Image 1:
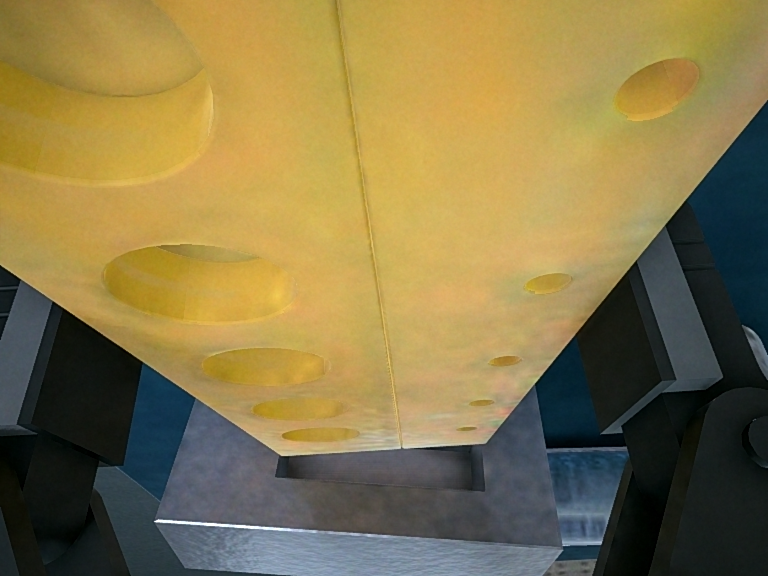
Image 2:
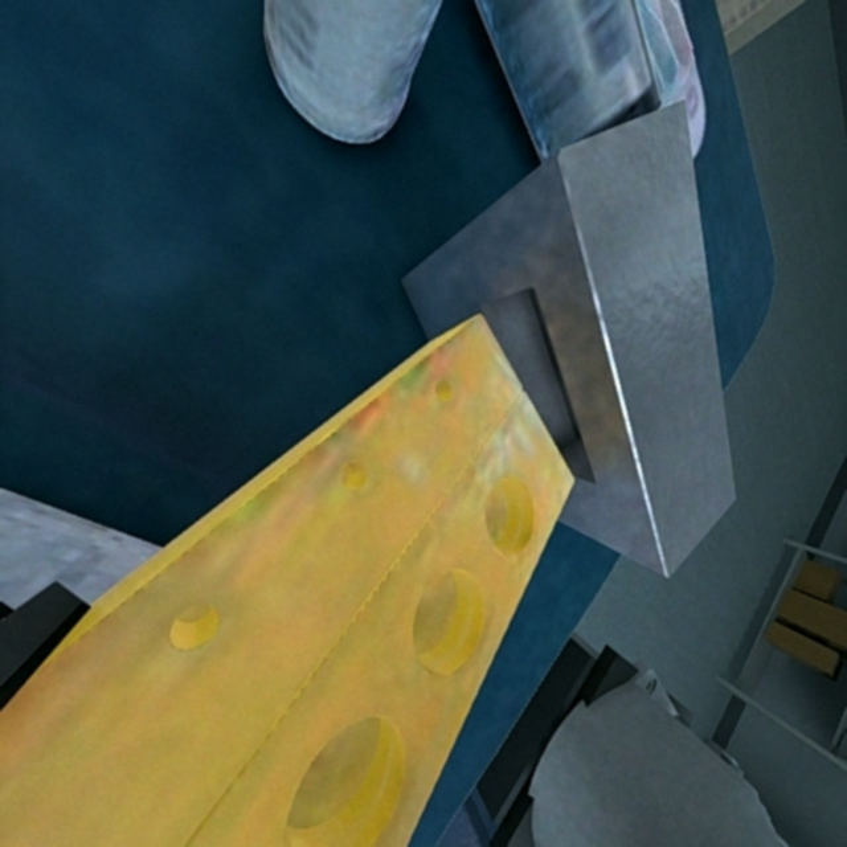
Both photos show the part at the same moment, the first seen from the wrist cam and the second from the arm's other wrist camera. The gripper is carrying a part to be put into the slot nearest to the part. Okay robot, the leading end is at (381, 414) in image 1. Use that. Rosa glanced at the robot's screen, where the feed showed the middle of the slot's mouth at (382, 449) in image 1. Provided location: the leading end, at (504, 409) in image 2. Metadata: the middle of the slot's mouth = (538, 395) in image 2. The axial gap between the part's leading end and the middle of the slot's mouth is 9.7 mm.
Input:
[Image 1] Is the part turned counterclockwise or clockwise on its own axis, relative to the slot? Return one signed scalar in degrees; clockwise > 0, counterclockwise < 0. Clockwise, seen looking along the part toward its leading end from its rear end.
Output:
-6

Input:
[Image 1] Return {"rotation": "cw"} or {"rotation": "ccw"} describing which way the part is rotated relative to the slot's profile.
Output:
{"rotation": "ccw"}

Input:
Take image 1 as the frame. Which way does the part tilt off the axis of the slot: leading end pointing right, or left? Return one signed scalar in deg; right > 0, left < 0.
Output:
4

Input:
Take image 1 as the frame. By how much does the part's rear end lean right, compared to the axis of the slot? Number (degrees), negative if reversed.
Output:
-4

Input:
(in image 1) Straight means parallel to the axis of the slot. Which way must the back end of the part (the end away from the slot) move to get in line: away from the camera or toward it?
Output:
Away from the camera

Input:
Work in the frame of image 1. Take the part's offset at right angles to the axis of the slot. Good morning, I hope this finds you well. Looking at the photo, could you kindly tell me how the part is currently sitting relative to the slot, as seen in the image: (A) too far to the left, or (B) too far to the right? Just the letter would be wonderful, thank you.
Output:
A

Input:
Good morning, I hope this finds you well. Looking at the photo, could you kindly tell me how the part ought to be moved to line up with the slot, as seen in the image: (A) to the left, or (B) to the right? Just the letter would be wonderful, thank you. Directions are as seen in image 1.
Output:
B

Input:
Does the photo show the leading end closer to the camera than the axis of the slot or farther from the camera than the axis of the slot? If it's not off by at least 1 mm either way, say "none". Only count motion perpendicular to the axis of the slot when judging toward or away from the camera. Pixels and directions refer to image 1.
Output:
farther

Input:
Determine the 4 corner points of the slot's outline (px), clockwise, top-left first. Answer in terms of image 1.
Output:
(287, 410), (479, 423), (485, 491), (274, 477)

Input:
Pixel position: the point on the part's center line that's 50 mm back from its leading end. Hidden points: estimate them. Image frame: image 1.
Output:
(372, 372)

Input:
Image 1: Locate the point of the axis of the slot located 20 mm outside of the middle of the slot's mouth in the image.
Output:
(384, 419)

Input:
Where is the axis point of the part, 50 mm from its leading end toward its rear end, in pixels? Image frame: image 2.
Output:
(422, 516)

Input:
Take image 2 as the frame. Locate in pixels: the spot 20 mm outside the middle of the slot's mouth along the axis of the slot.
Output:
(495, 425)

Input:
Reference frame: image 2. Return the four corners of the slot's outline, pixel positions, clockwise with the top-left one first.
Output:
(479, 305), (533, 286), (596, 484), (541, 465)

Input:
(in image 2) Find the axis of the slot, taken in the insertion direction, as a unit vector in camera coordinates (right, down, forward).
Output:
[0.80, -0.53, 0.29]

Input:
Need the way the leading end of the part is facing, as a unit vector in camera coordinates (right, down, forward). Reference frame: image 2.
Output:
[0.59, -0.60, 0.54]

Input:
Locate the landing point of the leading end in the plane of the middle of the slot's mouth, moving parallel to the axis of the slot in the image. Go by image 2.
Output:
(523, 396)

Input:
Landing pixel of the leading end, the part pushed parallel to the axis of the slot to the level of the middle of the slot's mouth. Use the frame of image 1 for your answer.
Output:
(380, 428)
